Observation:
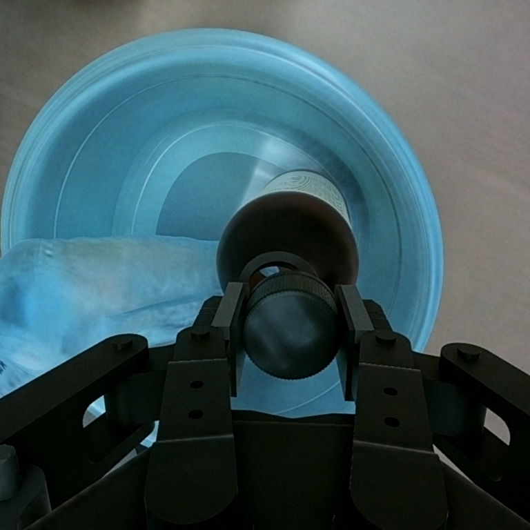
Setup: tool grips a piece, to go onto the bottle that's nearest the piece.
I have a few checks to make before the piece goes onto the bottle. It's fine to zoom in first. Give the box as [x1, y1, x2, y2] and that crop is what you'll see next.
[170, 200, 370, 400]
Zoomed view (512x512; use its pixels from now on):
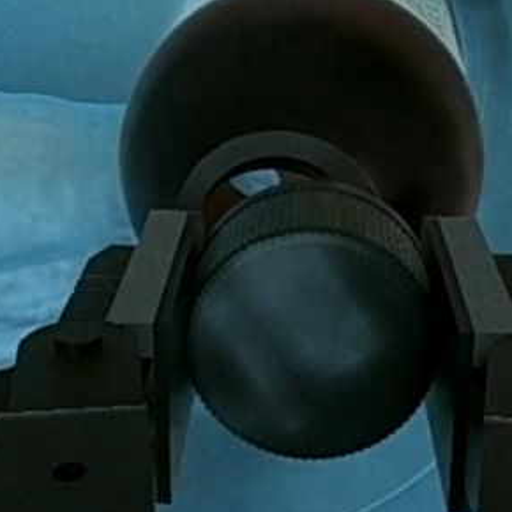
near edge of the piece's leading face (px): [339, 182]
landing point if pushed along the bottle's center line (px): [323, 232]
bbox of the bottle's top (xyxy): [172, 133, 386, 333]
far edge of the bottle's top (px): [254, 331]

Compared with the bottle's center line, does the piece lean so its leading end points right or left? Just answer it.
left

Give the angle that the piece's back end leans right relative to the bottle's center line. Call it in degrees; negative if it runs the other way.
4
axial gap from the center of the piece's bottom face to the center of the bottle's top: 23 mm
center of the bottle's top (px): [278, 235]

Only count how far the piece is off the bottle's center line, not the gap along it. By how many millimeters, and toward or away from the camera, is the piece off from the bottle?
2 mm toward the camera.

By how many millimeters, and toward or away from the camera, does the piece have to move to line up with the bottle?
2 mm away from the camera.
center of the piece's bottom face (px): [311, 292]
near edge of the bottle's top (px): [303, 134]

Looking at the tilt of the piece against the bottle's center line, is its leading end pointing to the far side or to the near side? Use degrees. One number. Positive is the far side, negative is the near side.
1

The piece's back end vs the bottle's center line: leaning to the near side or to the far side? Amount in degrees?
1° to the near side
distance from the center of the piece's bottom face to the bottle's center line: 7 mm
